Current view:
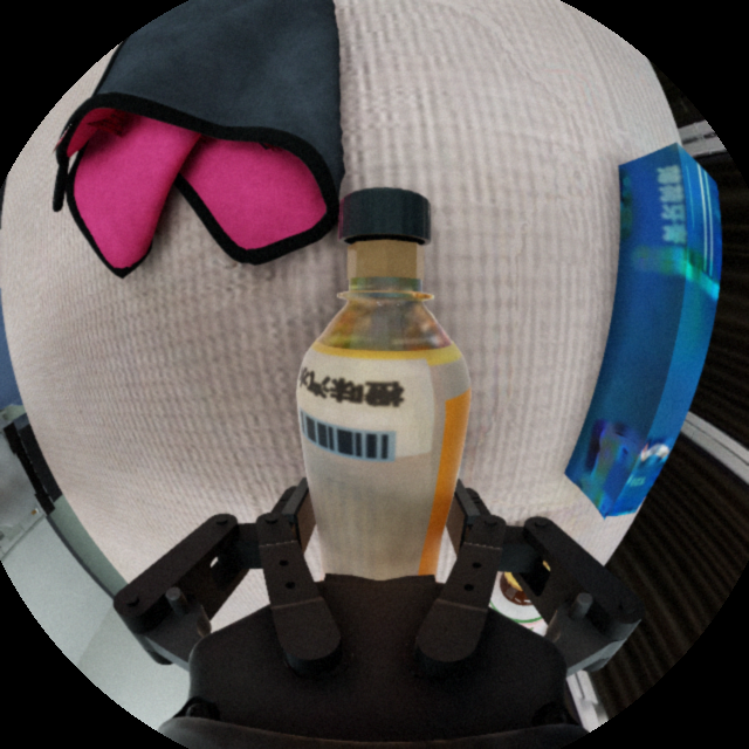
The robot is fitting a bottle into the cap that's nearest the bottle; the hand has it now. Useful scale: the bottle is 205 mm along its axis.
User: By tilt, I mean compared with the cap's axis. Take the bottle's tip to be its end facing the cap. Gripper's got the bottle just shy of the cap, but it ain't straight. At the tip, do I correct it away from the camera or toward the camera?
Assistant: Toward
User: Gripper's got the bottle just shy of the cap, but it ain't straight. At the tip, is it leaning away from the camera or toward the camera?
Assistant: Away
